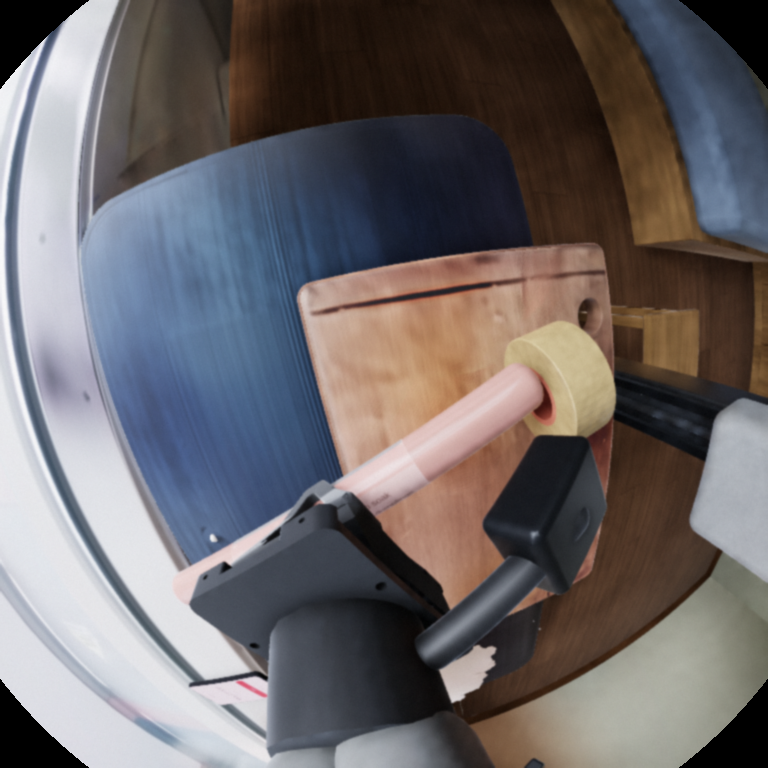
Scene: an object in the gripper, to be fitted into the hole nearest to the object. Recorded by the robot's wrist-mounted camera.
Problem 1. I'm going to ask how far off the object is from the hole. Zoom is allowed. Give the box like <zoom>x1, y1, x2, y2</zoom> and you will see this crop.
<zoom>340, 220, 620, 500</zoom>
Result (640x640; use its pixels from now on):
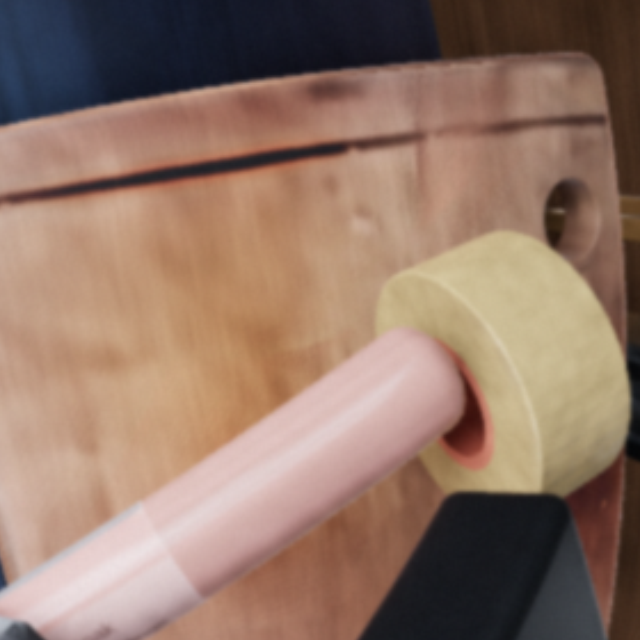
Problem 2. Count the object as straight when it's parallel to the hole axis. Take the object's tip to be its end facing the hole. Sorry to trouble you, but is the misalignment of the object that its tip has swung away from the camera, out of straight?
No
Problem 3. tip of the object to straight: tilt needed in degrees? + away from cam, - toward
+9.3°
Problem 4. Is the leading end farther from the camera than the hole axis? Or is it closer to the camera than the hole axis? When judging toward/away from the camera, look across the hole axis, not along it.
Closer
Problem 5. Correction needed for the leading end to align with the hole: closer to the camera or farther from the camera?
Farther
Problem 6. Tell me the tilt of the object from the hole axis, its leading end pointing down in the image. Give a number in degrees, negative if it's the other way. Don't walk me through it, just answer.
-9.3
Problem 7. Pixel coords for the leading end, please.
(445, 360)
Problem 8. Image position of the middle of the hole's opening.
(449, 404)
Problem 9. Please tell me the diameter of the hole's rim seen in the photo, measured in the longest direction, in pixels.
116
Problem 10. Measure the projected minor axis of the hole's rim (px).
52
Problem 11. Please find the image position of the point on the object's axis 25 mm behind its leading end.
(367, 417)
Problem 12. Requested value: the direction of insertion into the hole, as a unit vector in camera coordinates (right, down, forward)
[0.92, -0.40, 0.07]
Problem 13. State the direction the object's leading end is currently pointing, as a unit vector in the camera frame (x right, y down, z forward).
[0.82, -0.56, -0.06]
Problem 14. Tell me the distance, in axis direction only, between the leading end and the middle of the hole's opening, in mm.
2.2
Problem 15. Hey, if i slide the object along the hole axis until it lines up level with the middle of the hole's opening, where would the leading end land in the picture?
(452, 356)
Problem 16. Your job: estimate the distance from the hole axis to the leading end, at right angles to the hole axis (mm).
16.8
